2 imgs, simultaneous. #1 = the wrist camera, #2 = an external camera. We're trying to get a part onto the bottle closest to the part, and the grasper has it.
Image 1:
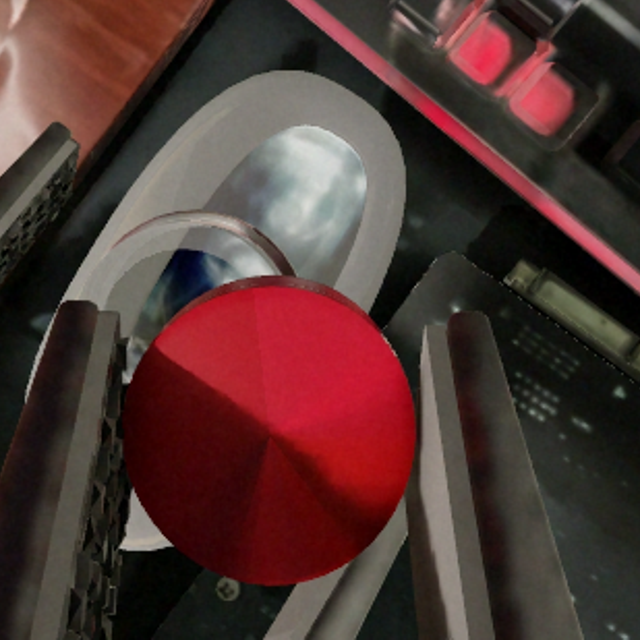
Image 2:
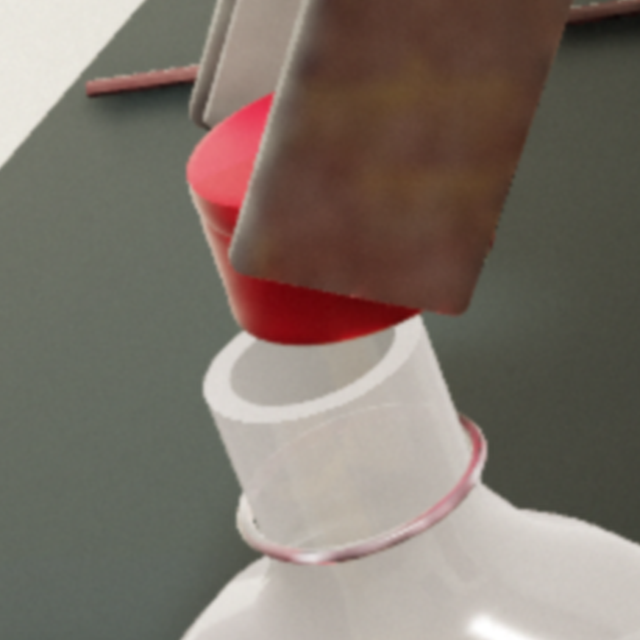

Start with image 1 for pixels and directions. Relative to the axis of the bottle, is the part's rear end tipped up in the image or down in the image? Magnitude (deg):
down, 1°
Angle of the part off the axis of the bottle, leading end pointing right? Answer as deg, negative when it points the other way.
-1
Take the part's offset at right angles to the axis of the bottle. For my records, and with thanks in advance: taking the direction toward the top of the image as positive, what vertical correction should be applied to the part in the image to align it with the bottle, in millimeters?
+8.6 mm
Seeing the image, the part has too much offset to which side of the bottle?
The right
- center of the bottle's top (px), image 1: (182, 332)
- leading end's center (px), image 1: (271, 410)
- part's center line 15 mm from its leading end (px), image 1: (270, 431)
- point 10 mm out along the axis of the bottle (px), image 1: (174, 338)
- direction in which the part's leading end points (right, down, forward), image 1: [-0.01, 0.03, 1.00]
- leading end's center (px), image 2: (363, 269)
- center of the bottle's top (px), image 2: (312, 355)
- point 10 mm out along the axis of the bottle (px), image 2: (282, 279)
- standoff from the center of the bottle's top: 2.2 mm
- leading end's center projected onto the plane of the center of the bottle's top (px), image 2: (369, 285)
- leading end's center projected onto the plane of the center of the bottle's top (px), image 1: (271, 407)
